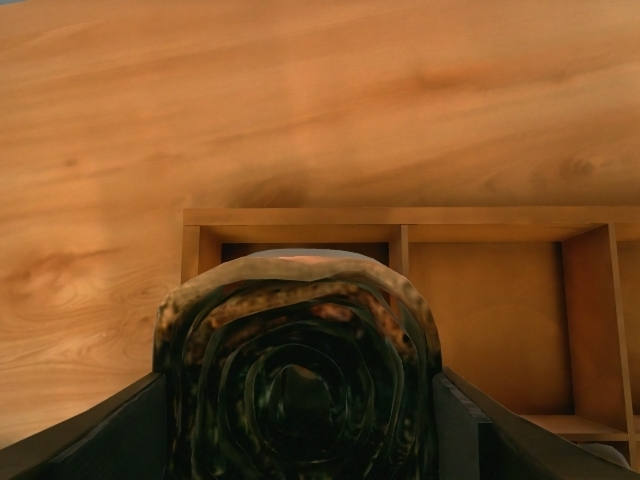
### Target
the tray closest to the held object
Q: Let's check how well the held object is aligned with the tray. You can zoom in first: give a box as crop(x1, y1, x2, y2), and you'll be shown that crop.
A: crop(110, 100, 490, 480)
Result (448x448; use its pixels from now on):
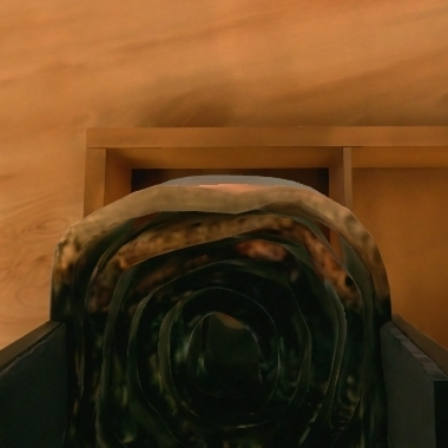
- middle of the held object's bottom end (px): (236, 300)
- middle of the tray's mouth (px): (224, 266)
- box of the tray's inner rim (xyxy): [96, 145, 351, 394]
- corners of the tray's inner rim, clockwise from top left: (105, 147), (343, 145), (351, 394), (96, 394)
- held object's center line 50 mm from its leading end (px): (227, 358)
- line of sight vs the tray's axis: 3°
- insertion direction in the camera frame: [0.02, 0.17, 0.99]
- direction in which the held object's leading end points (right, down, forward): [0.02, -0.05, 1.00]

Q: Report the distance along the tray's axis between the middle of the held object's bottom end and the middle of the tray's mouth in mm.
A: Hard to tell from nearly end-on: probably 0 to 22 mm. A look from the side would help.
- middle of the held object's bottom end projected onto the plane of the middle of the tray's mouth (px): (237, 299)
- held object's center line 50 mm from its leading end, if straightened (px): (229, 310)

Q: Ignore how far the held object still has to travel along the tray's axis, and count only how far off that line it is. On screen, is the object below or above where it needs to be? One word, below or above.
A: below

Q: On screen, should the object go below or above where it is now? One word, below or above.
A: above

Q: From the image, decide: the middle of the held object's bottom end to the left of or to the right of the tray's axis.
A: right

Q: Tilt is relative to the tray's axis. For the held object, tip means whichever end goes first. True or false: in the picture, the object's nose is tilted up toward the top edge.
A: True

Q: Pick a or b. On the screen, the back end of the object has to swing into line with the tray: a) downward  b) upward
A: b
